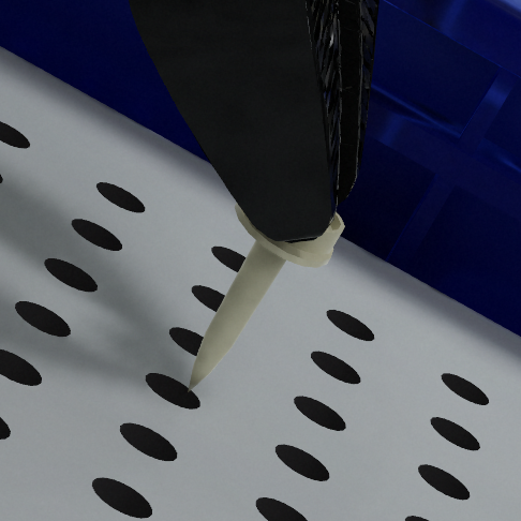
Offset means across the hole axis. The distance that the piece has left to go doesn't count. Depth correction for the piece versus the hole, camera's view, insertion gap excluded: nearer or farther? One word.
nearer

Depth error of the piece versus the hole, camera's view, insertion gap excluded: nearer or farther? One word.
farther

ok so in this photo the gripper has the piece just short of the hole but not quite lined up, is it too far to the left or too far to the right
too far to the right
